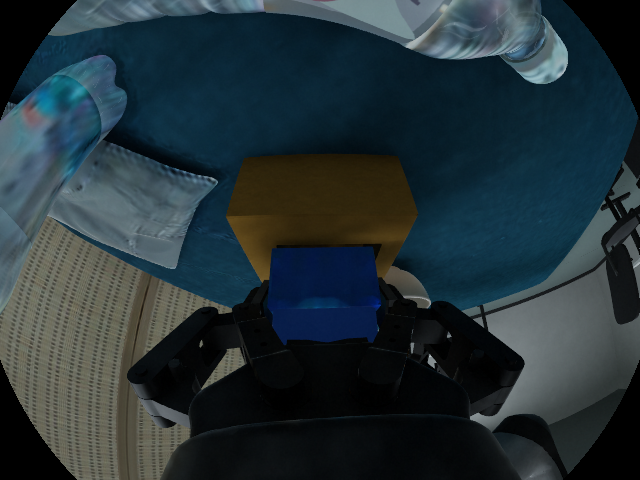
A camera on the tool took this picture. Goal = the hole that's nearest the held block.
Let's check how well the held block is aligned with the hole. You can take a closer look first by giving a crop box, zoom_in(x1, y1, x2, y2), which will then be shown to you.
zoom_in(220, 190, 430, 400)
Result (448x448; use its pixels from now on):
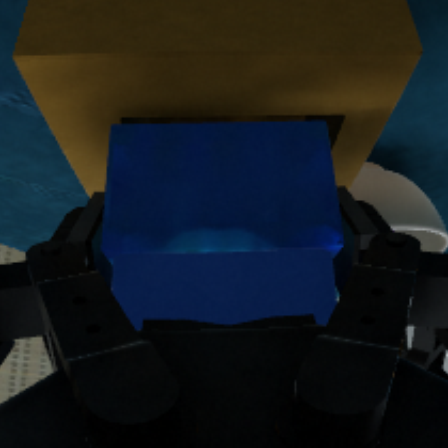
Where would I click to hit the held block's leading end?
(218, 170)
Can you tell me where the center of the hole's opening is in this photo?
(231, 166)
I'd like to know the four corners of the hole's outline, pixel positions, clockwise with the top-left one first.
(119, 117), (346, 114), (310, 200), (147, 203)
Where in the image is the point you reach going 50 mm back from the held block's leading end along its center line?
(222, 319)
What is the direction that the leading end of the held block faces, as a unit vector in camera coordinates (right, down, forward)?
[-0.02, -0.84, 0.54]
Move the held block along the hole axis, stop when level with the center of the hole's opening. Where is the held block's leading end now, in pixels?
(218, 162)
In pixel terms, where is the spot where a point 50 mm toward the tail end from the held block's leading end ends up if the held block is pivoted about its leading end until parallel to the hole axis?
(220, 319)
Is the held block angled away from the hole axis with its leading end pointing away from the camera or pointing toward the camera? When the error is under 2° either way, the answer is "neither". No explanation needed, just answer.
neither
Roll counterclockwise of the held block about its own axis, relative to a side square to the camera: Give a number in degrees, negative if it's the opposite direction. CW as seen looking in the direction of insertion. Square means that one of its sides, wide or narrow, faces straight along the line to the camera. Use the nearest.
-1
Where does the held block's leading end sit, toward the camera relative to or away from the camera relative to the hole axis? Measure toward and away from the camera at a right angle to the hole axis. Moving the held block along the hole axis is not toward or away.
Toward
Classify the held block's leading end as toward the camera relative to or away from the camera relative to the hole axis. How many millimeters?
Toward, 4 mm
